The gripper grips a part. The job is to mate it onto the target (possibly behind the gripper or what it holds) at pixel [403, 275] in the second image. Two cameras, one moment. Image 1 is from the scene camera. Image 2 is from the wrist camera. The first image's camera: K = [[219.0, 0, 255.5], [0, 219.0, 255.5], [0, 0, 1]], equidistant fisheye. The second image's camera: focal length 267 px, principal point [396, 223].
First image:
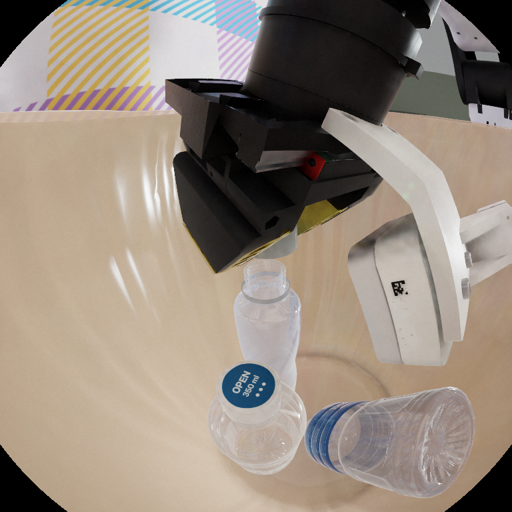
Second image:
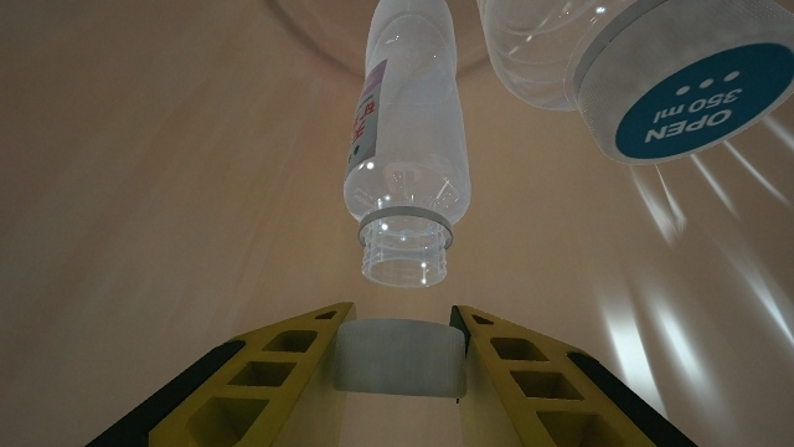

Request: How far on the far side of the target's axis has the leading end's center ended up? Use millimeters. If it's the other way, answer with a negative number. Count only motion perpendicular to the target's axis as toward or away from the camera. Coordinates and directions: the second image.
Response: -5.3
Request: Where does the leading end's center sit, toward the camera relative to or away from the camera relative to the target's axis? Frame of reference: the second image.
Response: toward
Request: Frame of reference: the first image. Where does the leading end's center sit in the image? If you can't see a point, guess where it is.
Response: [268, 245]
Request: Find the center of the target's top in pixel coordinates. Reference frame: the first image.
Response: [264, 268]
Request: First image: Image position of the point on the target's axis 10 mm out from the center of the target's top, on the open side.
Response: [263, 255]
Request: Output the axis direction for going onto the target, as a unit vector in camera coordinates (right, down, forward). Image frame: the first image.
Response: [0.08, 0.87, 0.48]
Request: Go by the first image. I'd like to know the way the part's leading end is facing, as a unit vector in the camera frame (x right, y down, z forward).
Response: [0.07, 0.88, 0.48]
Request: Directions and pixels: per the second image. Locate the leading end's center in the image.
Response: [400, 332]
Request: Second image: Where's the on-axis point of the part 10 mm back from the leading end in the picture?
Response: [399, 373]
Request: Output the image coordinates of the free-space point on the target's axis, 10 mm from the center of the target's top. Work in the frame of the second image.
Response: [402, 305]
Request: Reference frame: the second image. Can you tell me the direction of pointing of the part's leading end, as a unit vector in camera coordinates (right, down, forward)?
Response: [0.05, -0.85, 0.53]
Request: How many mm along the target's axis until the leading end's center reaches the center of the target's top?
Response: 19.2 mm
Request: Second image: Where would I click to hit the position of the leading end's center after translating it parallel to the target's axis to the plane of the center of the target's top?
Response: [403, 269]
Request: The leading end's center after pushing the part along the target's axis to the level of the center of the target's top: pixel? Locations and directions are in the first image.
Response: [270, 271]
